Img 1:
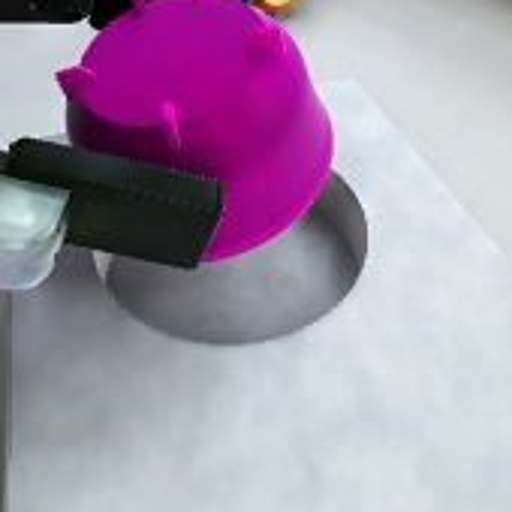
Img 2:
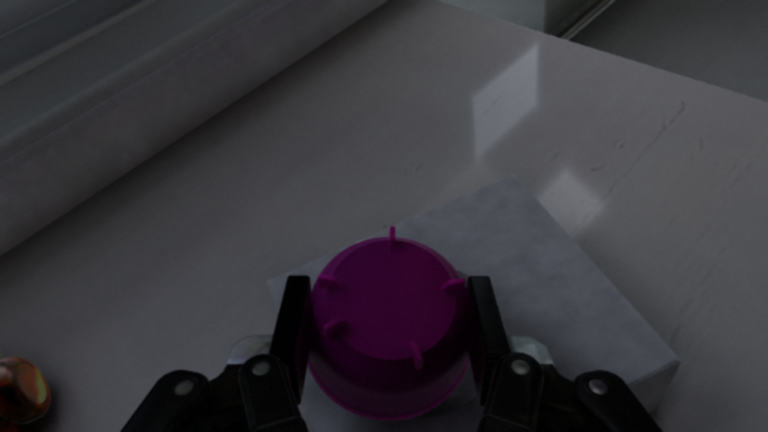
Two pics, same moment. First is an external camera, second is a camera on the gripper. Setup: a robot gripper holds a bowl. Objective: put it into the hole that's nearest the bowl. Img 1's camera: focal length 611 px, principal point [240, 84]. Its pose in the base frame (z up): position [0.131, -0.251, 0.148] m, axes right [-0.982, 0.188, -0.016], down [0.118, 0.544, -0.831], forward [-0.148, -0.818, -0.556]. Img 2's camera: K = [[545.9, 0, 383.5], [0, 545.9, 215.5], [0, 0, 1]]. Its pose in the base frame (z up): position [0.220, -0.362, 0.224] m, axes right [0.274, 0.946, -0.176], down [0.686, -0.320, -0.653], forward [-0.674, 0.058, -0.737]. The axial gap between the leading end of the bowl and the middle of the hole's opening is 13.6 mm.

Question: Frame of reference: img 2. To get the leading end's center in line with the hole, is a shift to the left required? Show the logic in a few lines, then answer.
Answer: Leading end at [387, 332], hole at [419, 333]
Gap along the axis ≈ 13.6 mm
Pushed straight in, it lands at [394, 351]
Its miss has a component of 29.1 px to the left
Scale that way ≈ 2.67 px/mm
Offset = 29.1 / 2.67 = 10.9 mm
So: No

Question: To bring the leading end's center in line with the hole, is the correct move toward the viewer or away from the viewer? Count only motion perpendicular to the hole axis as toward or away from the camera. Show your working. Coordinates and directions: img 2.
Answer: Img 2: leading end at [387, 332], hole at [419, 333]
Img 1: leading end at [207, 150], hole at [231, 222]
Let g be the gap along the axis, d the offset away from img 2's camera, and s the offset to the right in img 2
s ≈ -10.9 mm
In img 2 it looks 2.9 mm out along the axis: 0.5 g + 0.87 d + 0.04 s = 2.9
In img 1 it looks 16.9 mm out along the axis: 0.69 g + 0.07 d - 0.72 s = 16.9
Solving: g = 13.5 mm, d = -3.9 mm
So: Away

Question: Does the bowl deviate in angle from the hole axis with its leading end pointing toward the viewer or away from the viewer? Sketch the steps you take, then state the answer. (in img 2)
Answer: Leading end at [387, 332]
30 mm back along its center line: [391, 298]
If it were straight, that would be at [371, 285]
The difference has a component of 16.2 px toward the viewer
At about 2.67 px/mm, that's 16.2 / 2.67 = 6.1 mm
Its top leans asin(6.1 / 30) = 12° that way, so its leading end points away from the viewer
So: Away

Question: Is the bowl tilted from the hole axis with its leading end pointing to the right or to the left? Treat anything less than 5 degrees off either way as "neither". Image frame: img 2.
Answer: Left
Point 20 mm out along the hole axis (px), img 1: [228, 157]
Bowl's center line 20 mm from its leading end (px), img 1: [185, 91]
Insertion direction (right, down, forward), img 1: [0.02, 0.83, 0.56]
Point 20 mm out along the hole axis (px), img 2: [411, 305]
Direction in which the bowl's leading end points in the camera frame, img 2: [-0.03, 0.54, 0.84]
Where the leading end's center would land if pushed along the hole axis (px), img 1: [209, 192]
